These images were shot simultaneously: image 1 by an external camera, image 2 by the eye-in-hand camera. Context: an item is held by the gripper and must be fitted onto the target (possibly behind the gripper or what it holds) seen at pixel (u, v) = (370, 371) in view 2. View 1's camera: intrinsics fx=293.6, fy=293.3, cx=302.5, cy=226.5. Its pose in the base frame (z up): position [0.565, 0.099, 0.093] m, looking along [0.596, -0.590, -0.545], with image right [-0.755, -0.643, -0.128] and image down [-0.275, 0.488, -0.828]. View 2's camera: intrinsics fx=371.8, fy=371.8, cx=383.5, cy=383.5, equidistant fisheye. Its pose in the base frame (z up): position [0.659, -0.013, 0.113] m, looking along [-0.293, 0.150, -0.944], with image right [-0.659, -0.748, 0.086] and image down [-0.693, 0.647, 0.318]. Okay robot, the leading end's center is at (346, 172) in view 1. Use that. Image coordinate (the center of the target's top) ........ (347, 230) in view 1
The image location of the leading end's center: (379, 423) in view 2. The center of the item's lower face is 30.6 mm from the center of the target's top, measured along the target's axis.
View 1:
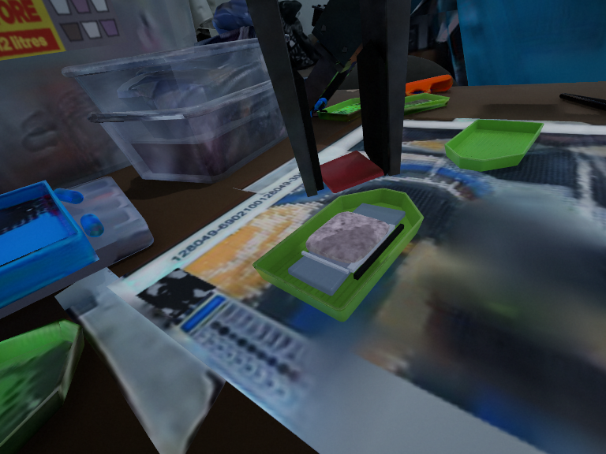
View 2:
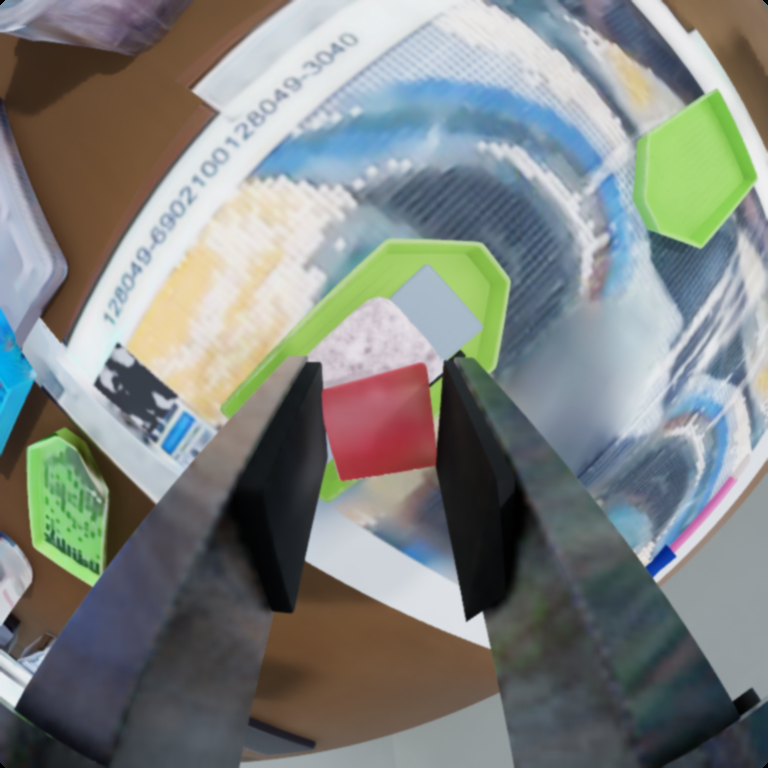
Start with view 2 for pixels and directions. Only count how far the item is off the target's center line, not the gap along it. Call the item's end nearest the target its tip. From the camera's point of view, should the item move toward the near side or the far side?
Toward the near side.
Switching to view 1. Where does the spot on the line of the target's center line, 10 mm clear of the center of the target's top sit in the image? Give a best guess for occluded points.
(346, 212)
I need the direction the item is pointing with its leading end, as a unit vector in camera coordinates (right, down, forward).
[0.19, 0.77, 0.61]
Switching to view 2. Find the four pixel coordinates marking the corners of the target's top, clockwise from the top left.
(295, 374), (380, 296), (444, 369), (361, 439)
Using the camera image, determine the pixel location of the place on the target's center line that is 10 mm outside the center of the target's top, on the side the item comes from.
(372, 382)
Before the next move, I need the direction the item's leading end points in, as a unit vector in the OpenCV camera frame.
[-0.01, -0.39, 0.92]
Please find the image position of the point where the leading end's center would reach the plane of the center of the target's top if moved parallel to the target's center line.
(371, 379)
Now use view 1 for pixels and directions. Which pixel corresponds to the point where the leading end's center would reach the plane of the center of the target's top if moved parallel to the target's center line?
(349, 232)
